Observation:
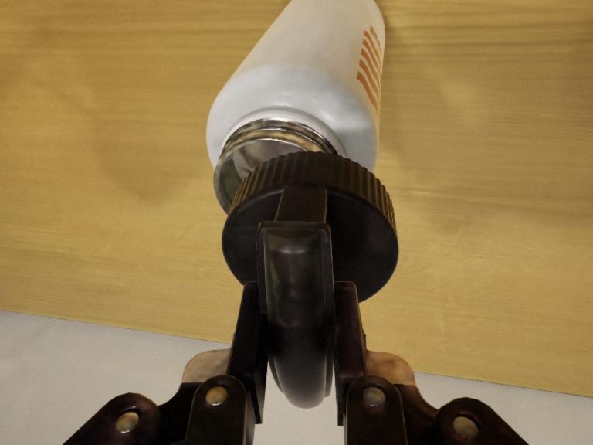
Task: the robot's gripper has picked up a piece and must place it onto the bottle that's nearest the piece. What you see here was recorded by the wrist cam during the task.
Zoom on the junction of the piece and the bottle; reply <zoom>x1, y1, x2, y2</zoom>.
<zoom>150, 85, 510, 445</zoom>
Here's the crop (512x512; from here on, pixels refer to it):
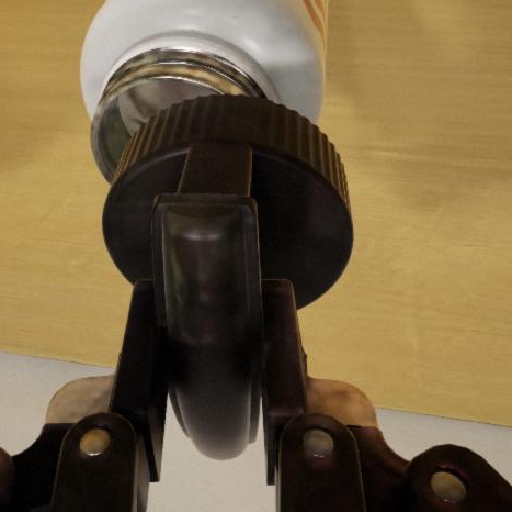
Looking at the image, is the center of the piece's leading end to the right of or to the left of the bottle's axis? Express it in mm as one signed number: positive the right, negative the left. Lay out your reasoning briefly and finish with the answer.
Leading end at [230, 191], bottle at [177, 156]
Gap along the axis ≈ 13.0 mm
Pushed straight on, it lands at [237, 165]
Its miss has a component of 59.9 px to the right
Scale that way ≈ 3.14 px/mm
Offset = 59.9 / 3.14 = 19.1 mm
So: 19.1
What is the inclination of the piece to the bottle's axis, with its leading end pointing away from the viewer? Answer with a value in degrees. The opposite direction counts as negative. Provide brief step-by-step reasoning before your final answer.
Leading end at [230, 191]
50 mm back along its center line: [216, 329]
If it were straight, that would be at [197, 327]
The difference has a component of 3.4 px toward the viewer
At about 2.55 px/mm, that's 3.4 / 2.55 = 1.3 mm
Its tail end leans asin(1.3 / 50) = 1° that way, so its leading end points away from the viewer
So: 1
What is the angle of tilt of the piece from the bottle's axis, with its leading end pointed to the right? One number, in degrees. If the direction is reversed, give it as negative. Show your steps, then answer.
Leading end at [230, 191]
50 mm back along its center line: [216, 329]
If it were straight, that would be at [197, 327]
The difference has a component of 18.0 px to the right
At about 4.26 px/mm, that's 18.0 / 4.26 = 4.2 mm
Its tail end leans asin(4.2 / 50) = 5° that way, so its leading end points to the left
So: -5
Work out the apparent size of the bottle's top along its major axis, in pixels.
184
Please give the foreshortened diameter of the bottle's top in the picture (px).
142
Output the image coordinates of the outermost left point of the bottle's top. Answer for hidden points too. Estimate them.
[88, 129]
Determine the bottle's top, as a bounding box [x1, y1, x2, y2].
[89, 75, 267, 223]
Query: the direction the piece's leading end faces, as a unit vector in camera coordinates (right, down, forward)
[0.10, -0.65, 0.76]
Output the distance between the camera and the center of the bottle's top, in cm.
18.5 cm
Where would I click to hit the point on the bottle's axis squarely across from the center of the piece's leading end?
[167, 182]
